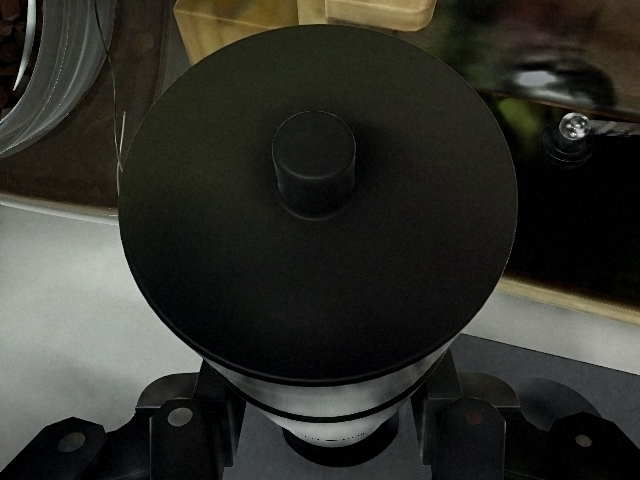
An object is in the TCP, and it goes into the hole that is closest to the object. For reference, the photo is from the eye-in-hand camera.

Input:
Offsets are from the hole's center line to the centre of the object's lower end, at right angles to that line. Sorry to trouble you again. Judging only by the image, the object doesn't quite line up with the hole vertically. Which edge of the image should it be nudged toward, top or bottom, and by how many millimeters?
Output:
Bottom, 4.2 mm
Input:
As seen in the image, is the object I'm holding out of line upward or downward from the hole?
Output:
upward
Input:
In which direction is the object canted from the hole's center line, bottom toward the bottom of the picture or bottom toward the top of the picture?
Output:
Up
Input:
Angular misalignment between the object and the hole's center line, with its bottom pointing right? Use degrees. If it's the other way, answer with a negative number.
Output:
-1
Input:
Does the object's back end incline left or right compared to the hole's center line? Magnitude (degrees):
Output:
Right, 1 degree
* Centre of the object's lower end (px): x=331, y=380
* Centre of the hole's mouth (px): x=338, y=395
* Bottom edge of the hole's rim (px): x=339, y=467
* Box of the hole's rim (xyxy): [270, 330, 406, 467]
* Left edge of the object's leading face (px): x=268, y=381
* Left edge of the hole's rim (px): x=270, y=396
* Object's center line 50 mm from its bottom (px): x=330, y=353
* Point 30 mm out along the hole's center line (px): x=336, y=372
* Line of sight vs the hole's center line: 13 degrees
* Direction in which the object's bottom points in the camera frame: [0.03, 0.36, 0.93]
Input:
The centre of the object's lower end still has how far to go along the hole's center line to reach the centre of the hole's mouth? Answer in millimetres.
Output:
Hard to tell from nearly end-on: probably 0 to 15 mm. A look from the side would settle it.
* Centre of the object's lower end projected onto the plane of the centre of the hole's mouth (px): x=332, y=383
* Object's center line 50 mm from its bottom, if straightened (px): x=327, y=334
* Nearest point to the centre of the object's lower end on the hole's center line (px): x=338, y=393
